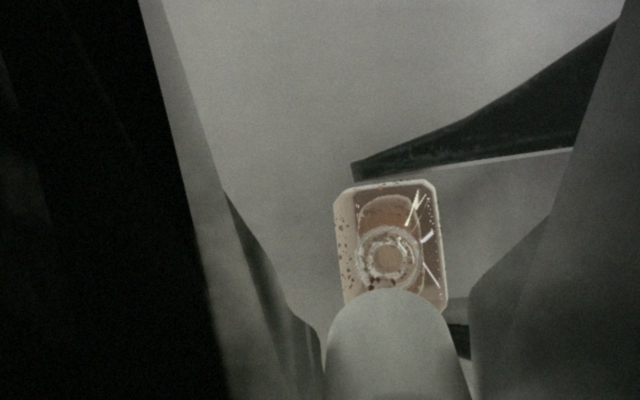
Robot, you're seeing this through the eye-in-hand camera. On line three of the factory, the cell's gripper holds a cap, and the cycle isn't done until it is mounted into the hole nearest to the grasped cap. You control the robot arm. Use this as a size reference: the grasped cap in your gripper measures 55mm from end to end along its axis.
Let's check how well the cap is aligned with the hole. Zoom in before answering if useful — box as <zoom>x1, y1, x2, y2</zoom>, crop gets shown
<zoom>290, 180, 450, 340</zoom>
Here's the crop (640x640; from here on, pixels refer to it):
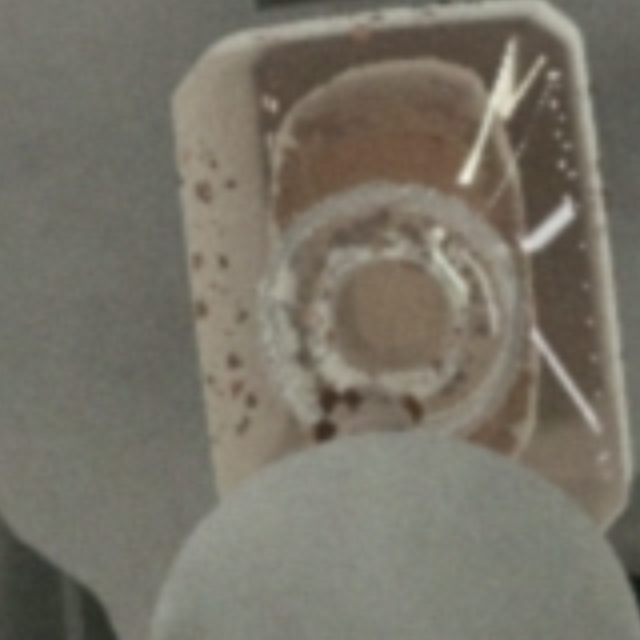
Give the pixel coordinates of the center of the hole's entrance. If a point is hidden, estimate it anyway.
[385, 329]
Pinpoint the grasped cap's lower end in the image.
[365, 427]
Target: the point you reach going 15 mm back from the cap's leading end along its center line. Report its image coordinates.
[380, 563]
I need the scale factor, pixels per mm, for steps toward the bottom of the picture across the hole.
23.0
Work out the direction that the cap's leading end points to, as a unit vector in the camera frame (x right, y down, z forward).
[0.04, -0.19, 0.98]
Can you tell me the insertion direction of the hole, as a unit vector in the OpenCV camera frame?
[0.15, -0.03, 0.99]
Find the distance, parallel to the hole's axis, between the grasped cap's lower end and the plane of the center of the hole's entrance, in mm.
Unclear from nearly end-on: about 9 to 24 mm. A side view would help.
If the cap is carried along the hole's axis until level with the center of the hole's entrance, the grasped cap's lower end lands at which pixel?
[396, 369]
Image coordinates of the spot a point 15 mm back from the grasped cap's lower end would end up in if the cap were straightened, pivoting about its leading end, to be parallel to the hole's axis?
[330, 493]
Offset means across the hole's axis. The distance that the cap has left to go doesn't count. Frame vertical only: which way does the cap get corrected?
Toward the top
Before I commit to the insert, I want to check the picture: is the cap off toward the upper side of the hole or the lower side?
It's off toward the lower side in the picture.
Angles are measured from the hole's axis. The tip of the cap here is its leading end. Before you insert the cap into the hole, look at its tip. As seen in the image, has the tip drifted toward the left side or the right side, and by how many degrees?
The left side, 6 degrees
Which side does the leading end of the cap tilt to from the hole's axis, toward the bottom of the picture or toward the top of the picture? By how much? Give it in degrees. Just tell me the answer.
9° up
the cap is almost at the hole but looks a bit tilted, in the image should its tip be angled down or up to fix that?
its tip should be angled down.
